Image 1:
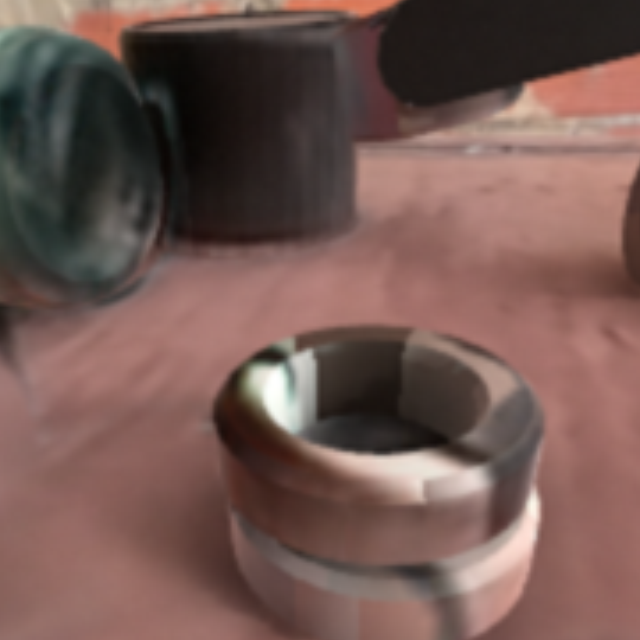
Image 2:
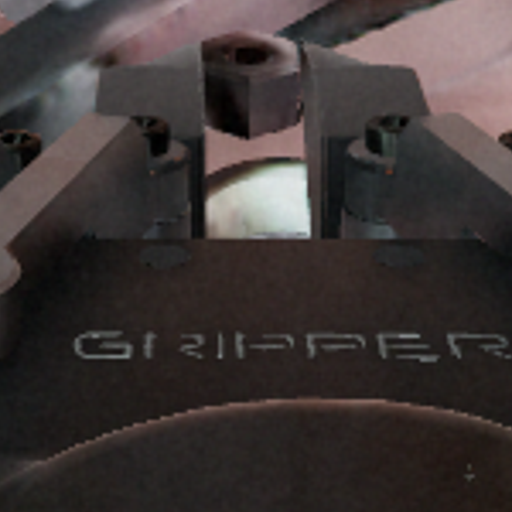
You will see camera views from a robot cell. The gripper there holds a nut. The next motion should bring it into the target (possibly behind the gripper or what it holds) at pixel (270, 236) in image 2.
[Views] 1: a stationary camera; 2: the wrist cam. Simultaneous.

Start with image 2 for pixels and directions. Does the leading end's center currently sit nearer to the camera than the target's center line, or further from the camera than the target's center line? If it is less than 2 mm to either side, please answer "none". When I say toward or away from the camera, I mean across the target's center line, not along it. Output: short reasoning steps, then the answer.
Image 2: leading end at (247,115), target at (270,236)
Image 1: leading end at (435,124), target at (373,390)
Let g be the gap along the axis, d the offset away from image 2's camera, and s the offset to the right in image 2
s ≈ -0.7 mm
In image 2 it looks 17.0 mm out along the axis: 0.7 g + 0.71 d = 17.0
In image 1 it looks 4.6 mm across the axis (right is positive): -0.99 d - 0.16 s = 4.6
Solving: g = 28.9 mm, d = -4.5 mm
Final answer: Nearer
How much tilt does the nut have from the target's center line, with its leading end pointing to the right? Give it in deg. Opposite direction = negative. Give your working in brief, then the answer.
Leading end at (247,115)
10 mm back along its center line: (247,51)
If it were straight, that would be at (239,60)
The difference has a component of 9.7 px to the right
At about 7.23 px/mm, that's 9.7 / 7.23 = 1.3 mm
Its upper end leans asin(1.3 / 10) = 7° that way, so its leading end points to the left
Final answer: -7
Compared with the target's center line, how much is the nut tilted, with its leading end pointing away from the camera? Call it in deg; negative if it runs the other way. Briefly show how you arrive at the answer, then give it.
Leading end at (247,115)
10 mm back along its center line: (247,51)
If it were straight, that would be at (239,60)
The difference has a component of 8.8 px further from the camera
At about 4.6 px/mm, that's 8.8 / 4.6 = 1.9 mm
Its upper end leans asin(1.9 / 10) = 11° that way, so its leading end points nearer to the camera
Final answer: -11
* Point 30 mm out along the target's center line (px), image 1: (385,112)
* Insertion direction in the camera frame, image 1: [0.06, 0.83, 0.56]
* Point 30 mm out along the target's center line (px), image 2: (248,87)
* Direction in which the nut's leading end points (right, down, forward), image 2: [0.01, 0.93, 0.36]
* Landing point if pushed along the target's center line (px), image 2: (268,259)
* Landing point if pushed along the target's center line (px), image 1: (413,391)
